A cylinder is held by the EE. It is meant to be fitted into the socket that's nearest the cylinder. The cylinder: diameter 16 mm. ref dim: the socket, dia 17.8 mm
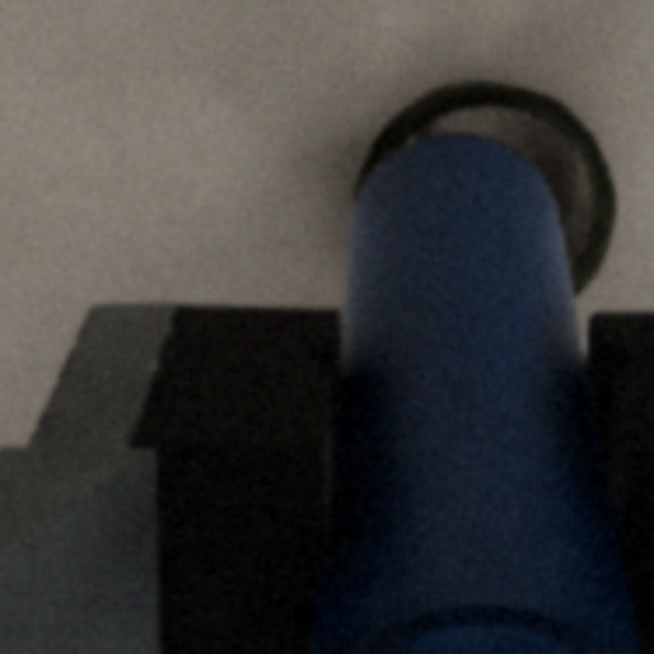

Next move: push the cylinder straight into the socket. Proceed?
No. Tilt the cylinder's tail end 5° right and 6° to the near side, pivoting on its leading end. Move the cylinder 3 mm right and 2 mm to the far side. Then slide it straight in.

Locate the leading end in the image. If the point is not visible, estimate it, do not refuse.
(454, 224)

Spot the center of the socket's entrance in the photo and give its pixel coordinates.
(485, 212)

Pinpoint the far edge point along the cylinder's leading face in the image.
(480, 315)

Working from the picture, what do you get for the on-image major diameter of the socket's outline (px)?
220 px

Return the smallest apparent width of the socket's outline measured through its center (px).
208 px

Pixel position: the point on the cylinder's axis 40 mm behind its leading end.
(474, 615)

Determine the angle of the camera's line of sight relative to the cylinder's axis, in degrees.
28°

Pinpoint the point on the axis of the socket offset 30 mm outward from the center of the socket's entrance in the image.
(540, 393)

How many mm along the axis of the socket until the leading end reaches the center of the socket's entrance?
7 mm

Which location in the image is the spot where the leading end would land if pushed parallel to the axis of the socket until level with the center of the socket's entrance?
(447, 193)

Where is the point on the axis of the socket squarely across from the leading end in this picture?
(495, 245)
